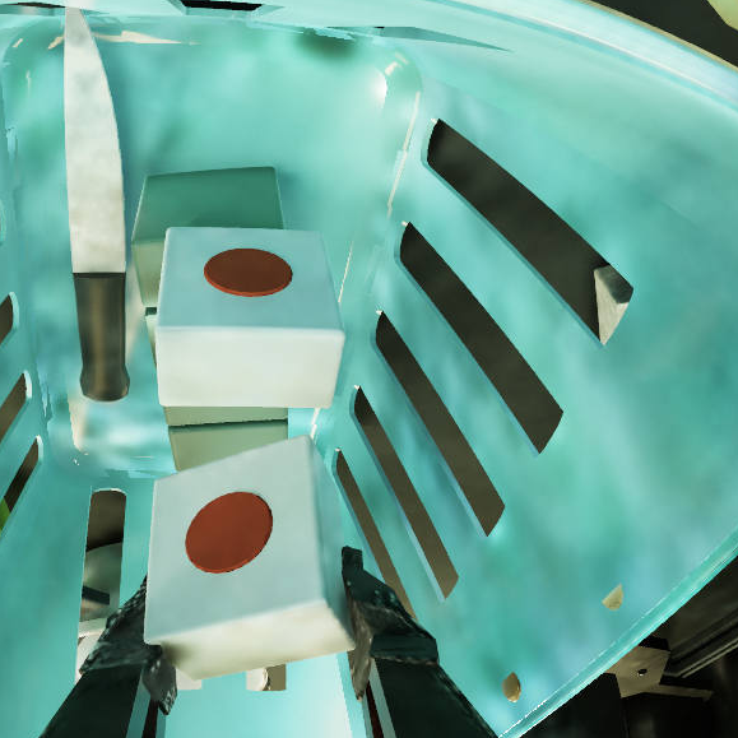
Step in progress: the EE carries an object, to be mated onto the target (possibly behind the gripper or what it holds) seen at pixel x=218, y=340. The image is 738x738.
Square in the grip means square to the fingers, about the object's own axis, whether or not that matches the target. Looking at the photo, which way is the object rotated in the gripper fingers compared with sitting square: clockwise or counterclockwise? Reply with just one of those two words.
counterclockwise
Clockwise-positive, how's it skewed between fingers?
-18.9°
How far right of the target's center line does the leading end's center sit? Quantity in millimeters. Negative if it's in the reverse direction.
6.1
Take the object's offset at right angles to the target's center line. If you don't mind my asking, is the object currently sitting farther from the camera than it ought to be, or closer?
farther
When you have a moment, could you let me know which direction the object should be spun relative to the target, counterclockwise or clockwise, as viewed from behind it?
Clockwise
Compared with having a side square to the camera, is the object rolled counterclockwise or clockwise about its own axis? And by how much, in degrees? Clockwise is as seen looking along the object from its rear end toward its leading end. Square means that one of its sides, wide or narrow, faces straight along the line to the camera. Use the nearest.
Counterclockwise, 21.8°
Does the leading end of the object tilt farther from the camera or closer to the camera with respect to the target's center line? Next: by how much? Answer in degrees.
Farther, 0.6°
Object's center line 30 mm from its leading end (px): (250, 604)
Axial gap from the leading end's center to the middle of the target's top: 45.1 mm
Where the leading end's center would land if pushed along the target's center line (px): (242, 349)
